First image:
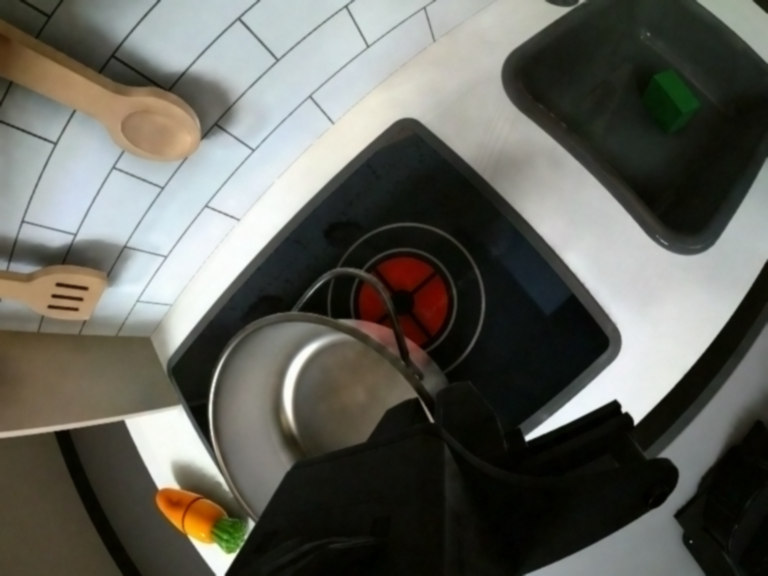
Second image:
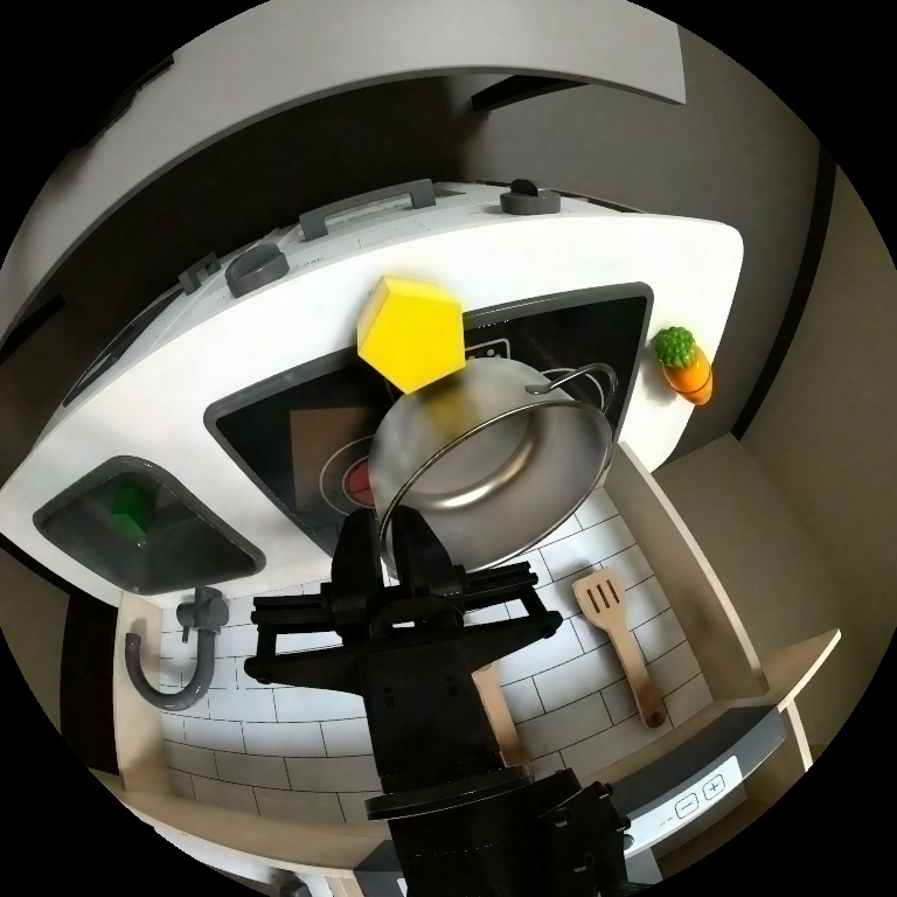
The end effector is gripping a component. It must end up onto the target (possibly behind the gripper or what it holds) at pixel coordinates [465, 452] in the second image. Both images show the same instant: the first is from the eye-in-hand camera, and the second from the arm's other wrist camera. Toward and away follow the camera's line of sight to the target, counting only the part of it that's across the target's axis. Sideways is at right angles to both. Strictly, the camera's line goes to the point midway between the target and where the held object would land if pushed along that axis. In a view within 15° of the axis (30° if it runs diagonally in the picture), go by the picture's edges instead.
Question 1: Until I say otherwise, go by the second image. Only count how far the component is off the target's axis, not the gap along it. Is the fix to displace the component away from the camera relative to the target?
Yes
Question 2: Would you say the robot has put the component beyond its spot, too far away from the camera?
No
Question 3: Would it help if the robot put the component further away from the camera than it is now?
Yes
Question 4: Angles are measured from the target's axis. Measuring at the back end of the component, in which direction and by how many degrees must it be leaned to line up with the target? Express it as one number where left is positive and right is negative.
+7°
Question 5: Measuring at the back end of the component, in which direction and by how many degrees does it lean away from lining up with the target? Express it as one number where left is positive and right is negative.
-7°
